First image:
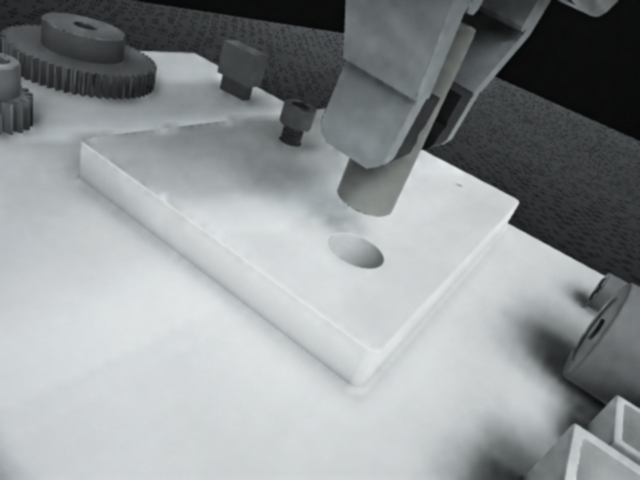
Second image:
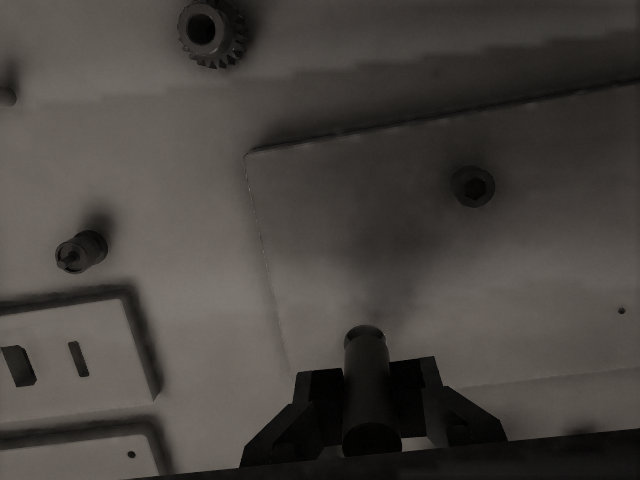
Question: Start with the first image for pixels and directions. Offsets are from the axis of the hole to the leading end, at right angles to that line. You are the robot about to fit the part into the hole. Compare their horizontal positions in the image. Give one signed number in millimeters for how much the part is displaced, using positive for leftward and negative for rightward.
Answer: +3.2 mm

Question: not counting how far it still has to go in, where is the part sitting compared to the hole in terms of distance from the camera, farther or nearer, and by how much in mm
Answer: farther, 1.8 mm

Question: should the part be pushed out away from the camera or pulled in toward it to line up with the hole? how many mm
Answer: pulled in toward the camera, 1.8 mm
